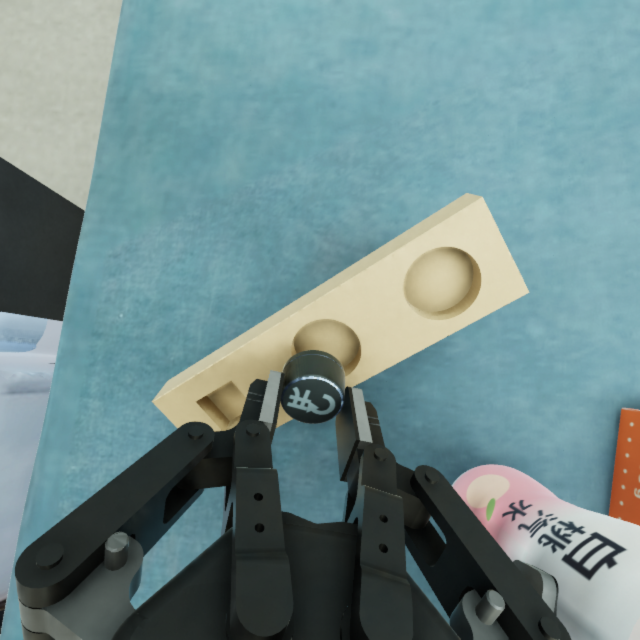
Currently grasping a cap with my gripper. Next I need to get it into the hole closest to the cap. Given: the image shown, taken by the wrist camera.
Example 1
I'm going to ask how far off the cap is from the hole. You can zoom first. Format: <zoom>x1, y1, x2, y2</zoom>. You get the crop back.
<zoom>260, 280, 430, 450</zoom>
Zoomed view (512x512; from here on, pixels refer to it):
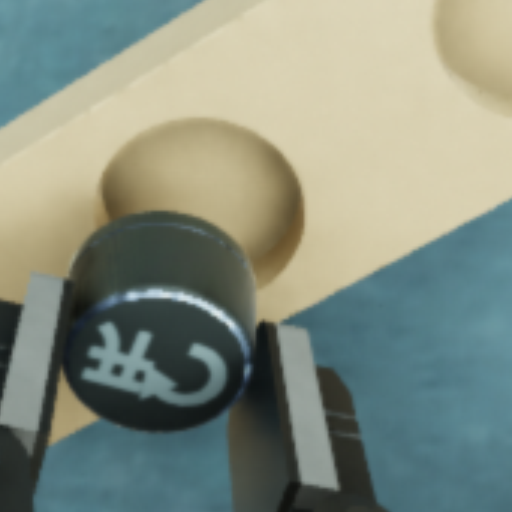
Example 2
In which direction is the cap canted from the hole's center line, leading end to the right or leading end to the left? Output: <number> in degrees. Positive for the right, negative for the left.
-2
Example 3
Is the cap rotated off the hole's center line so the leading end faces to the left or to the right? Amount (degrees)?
left, 2 deg
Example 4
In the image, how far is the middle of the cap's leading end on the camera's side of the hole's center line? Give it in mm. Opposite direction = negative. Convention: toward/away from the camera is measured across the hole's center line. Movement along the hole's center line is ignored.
-6
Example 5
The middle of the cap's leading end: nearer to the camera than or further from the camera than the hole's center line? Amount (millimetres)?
further, 6 mm
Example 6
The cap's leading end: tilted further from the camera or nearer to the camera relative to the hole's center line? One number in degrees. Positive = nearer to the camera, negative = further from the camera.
7
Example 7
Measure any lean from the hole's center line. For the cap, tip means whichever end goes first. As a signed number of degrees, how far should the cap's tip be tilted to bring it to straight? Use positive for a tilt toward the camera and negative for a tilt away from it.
-7°
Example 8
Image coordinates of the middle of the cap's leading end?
x=161, y=286
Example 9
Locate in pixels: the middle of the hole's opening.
x=199, y=215
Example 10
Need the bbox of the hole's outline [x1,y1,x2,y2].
[94, 117, 305, 305]
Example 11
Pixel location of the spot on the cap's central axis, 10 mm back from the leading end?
x=159, y=327
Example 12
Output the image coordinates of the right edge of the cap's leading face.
x=255, y=292
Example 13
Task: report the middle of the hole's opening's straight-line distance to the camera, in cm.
19.8 cm
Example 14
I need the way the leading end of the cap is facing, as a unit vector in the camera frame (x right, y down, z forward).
[0.02, -0.50, 0.86]
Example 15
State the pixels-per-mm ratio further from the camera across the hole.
5.2
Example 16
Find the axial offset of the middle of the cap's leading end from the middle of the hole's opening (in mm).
14 mm
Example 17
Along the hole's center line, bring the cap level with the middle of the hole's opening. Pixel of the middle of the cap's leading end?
x=166, y=244
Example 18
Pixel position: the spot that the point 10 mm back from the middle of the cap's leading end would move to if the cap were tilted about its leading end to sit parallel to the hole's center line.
x=157, y=320
